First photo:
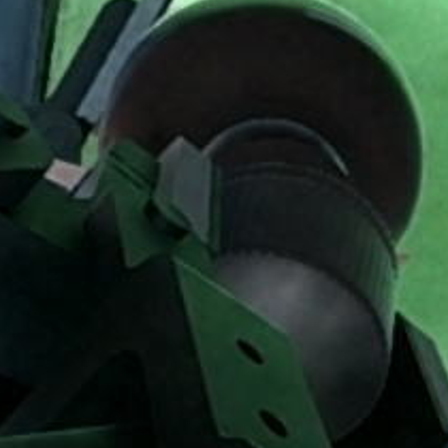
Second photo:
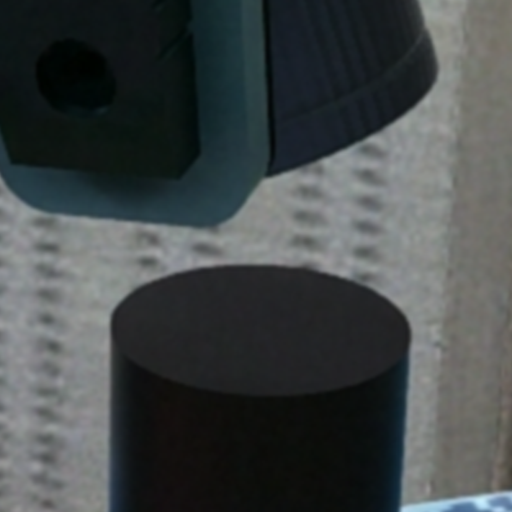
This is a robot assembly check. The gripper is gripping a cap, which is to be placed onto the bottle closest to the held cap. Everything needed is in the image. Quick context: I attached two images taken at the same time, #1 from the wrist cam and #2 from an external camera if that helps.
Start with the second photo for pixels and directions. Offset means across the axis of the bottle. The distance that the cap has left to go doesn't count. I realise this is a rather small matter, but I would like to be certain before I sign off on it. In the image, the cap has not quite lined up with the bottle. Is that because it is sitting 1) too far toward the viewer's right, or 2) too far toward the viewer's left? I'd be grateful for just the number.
2

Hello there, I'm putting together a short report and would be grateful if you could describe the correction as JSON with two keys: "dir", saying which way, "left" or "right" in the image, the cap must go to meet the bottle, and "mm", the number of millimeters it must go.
{"dir": "right", "mm": 0.7}

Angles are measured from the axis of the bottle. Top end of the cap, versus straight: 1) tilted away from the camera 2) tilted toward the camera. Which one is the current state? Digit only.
1

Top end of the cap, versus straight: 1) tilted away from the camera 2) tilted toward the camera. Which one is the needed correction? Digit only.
2
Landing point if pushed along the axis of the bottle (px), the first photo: (272, 231)
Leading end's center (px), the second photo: (263, 124)

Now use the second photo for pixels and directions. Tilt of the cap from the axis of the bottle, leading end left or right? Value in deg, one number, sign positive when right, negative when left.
+19

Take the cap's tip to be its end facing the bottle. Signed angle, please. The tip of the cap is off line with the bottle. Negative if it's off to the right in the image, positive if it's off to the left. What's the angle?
-19°
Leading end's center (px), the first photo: (280, 264)
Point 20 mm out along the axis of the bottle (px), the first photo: (282, 261)
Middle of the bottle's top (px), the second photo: (261, 324)
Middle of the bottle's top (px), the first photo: (274, 227)
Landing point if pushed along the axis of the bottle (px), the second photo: (253, 324)
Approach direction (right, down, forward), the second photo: [-0.06, 0.92, 0.39]
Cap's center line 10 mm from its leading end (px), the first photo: (272, 304)
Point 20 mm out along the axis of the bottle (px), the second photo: (271, 122)
